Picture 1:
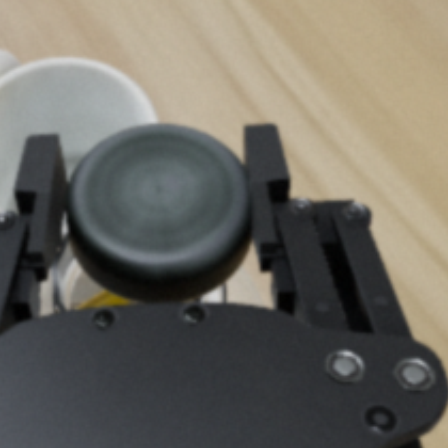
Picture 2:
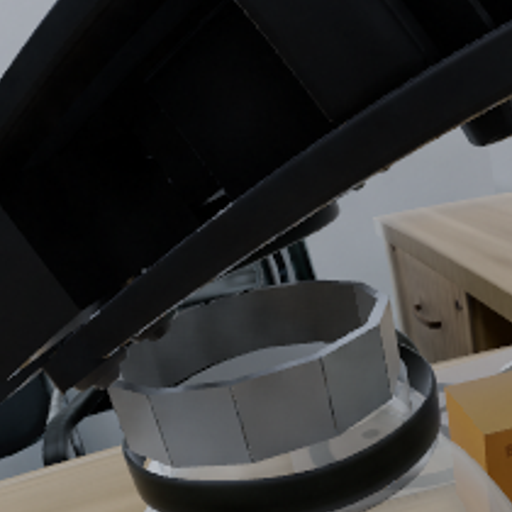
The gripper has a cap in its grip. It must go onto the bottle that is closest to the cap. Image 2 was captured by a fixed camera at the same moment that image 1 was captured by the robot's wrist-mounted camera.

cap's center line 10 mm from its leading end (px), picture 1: (159, 197)
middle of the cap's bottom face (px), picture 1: (160, 223)

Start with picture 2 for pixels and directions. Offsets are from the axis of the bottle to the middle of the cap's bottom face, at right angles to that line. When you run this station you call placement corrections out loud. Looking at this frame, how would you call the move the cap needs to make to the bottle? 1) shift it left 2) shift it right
2

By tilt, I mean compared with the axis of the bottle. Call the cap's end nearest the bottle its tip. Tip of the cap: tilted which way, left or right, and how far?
8° to the right

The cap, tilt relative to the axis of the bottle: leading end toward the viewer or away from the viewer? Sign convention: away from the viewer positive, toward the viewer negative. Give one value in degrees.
-6

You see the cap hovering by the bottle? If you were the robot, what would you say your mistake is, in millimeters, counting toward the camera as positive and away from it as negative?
-11.2 mm

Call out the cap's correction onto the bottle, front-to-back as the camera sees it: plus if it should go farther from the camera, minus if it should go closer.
-11.2 mm
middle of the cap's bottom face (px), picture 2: (195, 271)
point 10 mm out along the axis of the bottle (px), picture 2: (221, 248)
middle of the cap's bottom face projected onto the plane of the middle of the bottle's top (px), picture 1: (160, 233)
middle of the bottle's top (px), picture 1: (129, 272)
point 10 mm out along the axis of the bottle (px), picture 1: (127, 256)
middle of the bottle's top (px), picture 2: (242, 326)
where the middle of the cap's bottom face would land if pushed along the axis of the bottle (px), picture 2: (207, 312)
